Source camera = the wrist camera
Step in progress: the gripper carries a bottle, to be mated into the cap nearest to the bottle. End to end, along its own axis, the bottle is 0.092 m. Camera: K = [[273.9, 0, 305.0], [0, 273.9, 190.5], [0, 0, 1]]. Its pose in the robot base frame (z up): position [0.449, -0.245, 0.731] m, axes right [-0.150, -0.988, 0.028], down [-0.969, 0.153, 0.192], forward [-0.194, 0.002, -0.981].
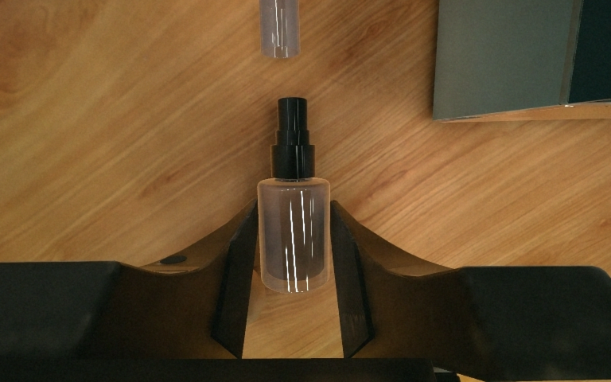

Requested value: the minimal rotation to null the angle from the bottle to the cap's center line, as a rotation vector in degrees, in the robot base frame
[0, -1, 1]
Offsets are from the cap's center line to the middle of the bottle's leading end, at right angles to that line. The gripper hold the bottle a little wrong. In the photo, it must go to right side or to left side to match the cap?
Left side
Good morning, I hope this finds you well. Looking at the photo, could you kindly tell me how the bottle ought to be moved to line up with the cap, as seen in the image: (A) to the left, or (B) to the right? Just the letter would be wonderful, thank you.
A
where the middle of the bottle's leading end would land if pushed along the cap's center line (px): (290, 48)
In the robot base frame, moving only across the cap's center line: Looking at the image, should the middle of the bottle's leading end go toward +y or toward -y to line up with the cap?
+y
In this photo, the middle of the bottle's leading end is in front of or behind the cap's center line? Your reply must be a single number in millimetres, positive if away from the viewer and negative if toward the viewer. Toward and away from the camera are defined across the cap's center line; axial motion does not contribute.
-7.2
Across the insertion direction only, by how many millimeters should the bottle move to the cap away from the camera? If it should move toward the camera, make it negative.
+7.2 mm
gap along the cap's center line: 22.9 mm
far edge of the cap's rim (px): (281, 57)
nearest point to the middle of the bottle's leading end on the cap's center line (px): (282, 101)
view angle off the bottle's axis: 81 deg
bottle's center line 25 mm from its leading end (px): (293, 151)
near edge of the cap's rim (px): (280, 46)
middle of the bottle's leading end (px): (292, 99)
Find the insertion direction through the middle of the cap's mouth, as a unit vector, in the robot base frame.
[0.99, -0.13, 0.00]
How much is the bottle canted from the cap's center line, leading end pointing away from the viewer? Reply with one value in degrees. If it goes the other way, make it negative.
1
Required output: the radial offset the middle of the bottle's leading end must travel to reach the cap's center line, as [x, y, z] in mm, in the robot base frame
[0.7, 5.2, -7.1]
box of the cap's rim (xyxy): [262, 47, 298, 57]
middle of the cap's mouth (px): (280, 52)
